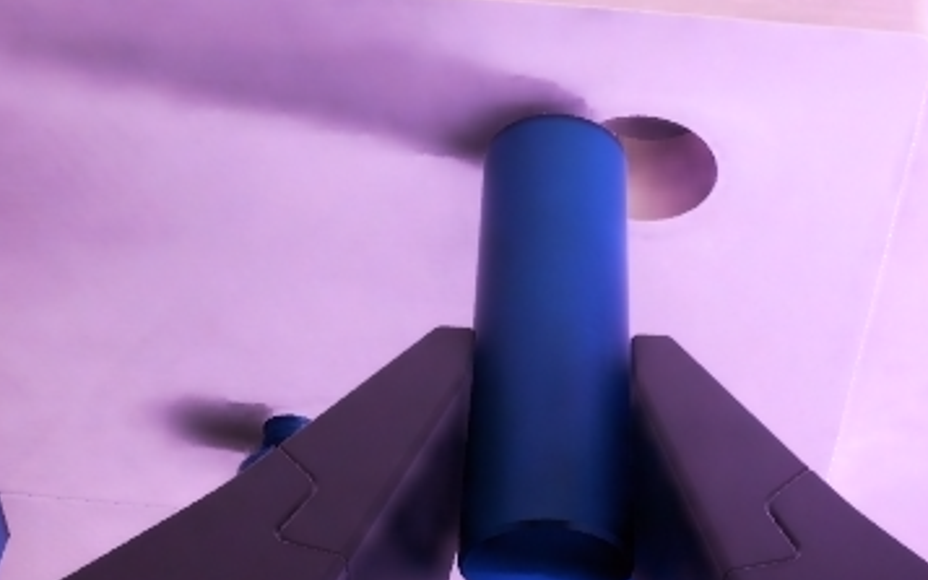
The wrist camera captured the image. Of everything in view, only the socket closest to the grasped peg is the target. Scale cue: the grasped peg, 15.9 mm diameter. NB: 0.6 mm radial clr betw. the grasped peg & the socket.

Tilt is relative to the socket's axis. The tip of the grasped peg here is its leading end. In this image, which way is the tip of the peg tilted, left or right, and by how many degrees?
Left, 4.6 degrees
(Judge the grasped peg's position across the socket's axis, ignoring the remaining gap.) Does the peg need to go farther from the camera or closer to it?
Farther from the camera, by 4 mm.
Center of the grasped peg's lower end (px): (555, 160)
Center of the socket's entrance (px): (641, 170)
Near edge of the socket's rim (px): (648, 116)
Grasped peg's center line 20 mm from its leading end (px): (552, 304)
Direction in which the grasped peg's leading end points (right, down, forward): [-0.01, -0.71, 0.71]
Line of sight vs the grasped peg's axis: 47.5°
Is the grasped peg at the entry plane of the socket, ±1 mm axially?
No
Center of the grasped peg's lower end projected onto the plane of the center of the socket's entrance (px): (558, 137)
